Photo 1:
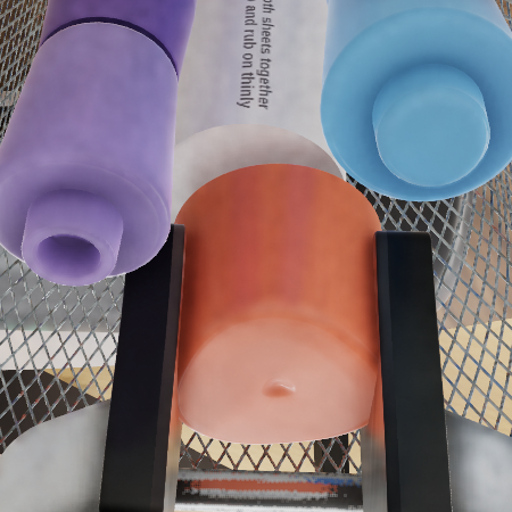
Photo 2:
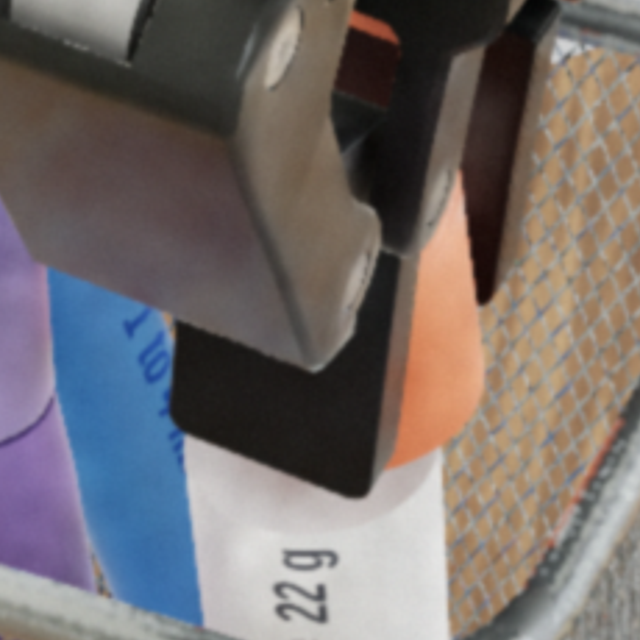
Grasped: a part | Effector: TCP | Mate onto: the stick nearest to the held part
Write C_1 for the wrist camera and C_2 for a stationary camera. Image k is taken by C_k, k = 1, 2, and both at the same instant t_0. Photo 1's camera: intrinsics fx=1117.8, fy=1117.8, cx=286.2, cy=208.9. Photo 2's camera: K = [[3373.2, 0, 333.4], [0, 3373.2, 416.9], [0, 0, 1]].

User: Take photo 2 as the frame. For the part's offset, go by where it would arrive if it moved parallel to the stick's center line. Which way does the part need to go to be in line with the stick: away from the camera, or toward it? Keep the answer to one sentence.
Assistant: It needs to go toward the camera.
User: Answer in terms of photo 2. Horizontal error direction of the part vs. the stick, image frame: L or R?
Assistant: R
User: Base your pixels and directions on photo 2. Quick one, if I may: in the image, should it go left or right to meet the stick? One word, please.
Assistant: left
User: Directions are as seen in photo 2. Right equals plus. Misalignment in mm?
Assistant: 4.0 mm
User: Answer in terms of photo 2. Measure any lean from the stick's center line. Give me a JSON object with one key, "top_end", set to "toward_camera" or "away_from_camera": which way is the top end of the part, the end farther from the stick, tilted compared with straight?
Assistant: {"top_end": "away_from_camera"}
